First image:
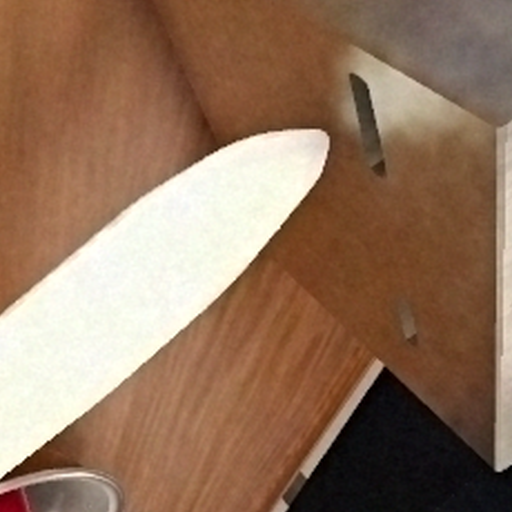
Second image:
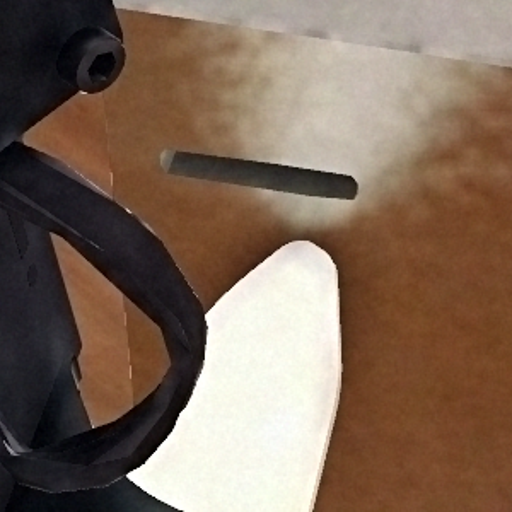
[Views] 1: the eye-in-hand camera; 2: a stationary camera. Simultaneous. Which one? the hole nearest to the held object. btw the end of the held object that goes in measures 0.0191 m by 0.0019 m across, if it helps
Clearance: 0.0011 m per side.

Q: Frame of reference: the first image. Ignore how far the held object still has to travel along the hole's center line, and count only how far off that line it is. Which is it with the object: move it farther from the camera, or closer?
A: Move it closer to the camera, 8 mm.

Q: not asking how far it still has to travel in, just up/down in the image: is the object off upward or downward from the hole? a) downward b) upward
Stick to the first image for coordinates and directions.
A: b

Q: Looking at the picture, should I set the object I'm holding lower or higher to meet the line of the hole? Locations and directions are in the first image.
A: lower
